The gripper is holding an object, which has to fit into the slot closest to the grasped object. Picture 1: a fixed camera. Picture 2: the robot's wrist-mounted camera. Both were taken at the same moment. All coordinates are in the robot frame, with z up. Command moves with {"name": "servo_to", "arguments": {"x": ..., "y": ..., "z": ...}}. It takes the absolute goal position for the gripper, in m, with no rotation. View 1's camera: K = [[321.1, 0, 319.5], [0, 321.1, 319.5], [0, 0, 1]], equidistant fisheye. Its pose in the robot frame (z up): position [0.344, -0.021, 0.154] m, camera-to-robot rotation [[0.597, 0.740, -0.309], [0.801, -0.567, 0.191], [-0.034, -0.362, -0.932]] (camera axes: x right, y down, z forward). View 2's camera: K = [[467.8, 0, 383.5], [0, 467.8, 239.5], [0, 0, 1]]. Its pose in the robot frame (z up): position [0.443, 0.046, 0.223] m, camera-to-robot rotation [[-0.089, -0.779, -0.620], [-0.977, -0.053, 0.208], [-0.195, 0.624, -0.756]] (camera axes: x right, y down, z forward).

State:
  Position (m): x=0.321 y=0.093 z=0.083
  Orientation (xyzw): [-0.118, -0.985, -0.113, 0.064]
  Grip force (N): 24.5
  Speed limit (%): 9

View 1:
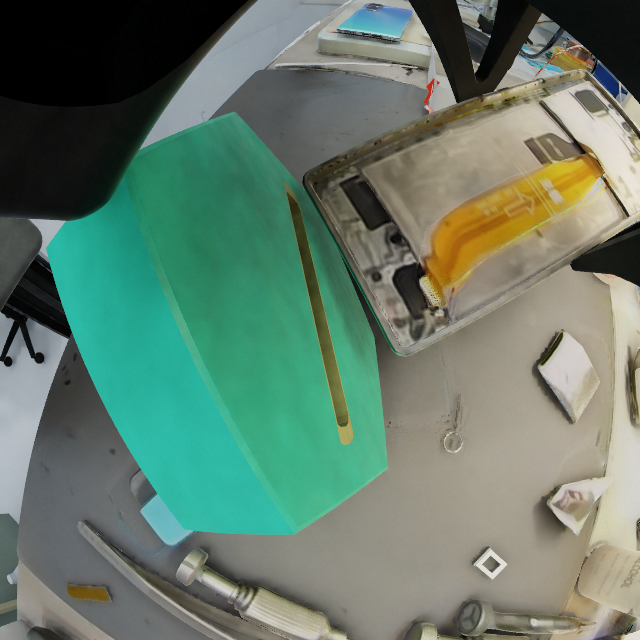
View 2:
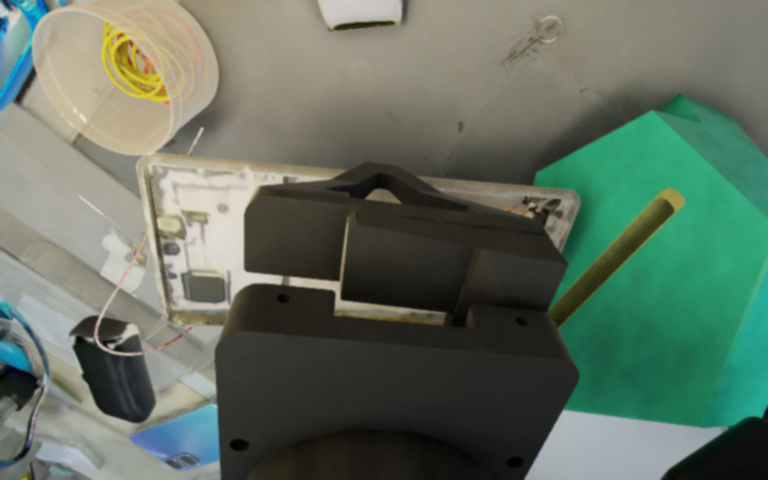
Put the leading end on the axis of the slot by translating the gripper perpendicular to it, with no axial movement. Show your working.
Now at x=0.321 y=0.093 z=0.083
Move by x=0.010 y=-0.010 z=0.011
x: 0.321 + 0.010 = 0.331
y: 0.093 - 0.010 = 0.083
z: 0.083 + 0.011 = 0.094
So: {"name": "servo_to", "arguments": {"x": 0.331, "y": 0.083, "z": 0.094}}

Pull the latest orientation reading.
[-0.118, -0.985, -0.113, 0.064]

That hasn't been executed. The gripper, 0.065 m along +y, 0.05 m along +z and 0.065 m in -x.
{"name": "servo_to", "arguments": {"x": 0.256, "y": 0.158, "z": 0.133}}
